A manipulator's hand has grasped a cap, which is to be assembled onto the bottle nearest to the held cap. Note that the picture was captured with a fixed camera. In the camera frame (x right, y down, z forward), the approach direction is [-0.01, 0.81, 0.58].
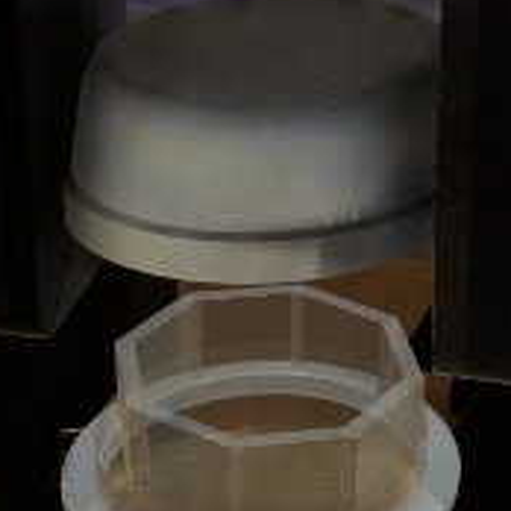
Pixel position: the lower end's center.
[269, 203]

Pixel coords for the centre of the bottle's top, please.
[267, 358]

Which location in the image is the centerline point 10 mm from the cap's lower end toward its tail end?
[268, 70]

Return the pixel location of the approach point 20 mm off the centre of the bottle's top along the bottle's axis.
[267, 118]

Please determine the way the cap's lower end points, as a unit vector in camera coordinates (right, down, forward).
[0.00, 0.86, 0.52]

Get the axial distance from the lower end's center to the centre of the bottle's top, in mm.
13.6

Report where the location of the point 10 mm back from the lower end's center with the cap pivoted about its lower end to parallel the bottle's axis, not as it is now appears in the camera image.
[269, 74]

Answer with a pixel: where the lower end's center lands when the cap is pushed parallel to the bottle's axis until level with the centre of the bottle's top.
[269, 362]

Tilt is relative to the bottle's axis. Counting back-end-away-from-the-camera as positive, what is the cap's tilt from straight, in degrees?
4 degrees

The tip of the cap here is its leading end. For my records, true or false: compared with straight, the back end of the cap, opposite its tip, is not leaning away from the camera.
False

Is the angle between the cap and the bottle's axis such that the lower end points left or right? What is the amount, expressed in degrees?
0°

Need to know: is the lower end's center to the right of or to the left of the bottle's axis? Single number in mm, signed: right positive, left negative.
+0.1

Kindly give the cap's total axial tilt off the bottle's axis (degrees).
4
